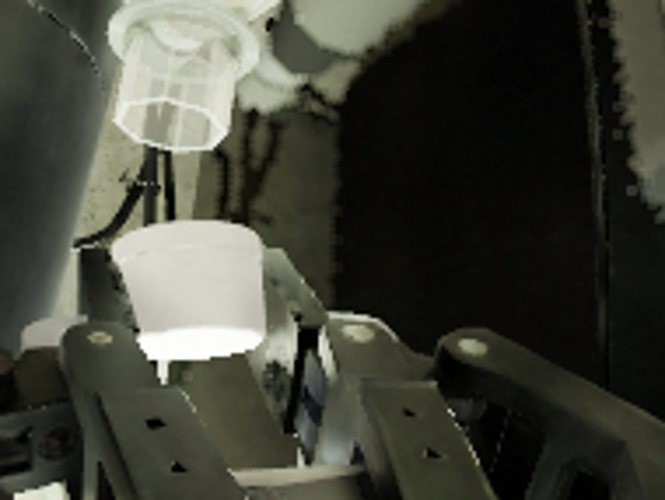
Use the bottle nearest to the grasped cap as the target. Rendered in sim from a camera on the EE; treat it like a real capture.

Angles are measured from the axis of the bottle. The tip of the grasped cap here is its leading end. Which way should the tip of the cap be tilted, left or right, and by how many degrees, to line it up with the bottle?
Right, 12 degrees
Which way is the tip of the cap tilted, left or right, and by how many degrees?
Left, 12 degrees
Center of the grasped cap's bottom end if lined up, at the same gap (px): (150, 240)
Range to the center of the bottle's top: 17.6 cm
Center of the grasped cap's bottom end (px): (185, 246)
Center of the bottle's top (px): (170, 126)
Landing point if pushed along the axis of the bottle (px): (203, 131)
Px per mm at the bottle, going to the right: 4.9
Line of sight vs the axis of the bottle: 63 deg
